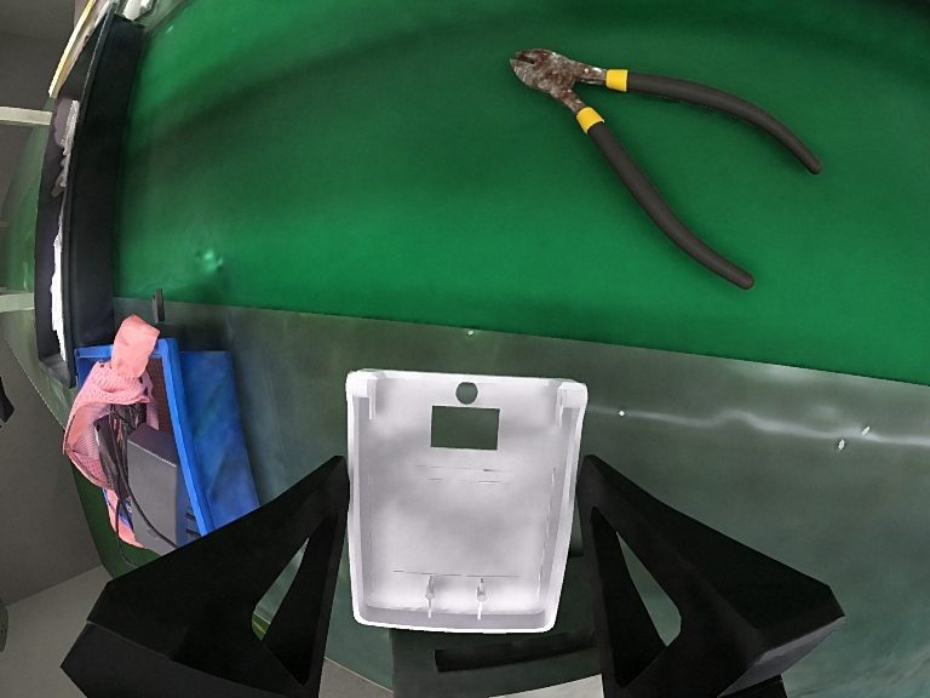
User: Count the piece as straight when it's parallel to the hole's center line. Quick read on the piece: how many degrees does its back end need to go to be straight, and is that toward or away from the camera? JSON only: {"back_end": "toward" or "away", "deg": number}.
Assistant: {"back_end": "toward", "deg": 6}

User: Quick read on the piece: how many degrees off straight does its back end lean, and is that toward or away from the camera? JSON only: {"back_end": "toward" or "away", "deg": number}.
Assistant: {"back_end": "away", "deg": 6}

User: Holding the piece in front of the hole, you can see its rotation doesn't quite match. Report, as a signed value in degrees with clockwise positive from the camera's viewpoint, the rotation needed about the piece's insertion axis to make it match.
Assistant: -10 degrees

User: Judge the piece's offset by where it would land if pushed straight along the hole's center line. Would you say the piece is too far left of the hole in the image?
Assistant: Yes

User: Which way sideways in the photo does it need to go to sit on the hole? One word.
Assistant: right

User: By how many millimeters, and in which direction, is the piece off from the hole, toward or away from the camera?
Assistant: 11.6 mm toward the camera
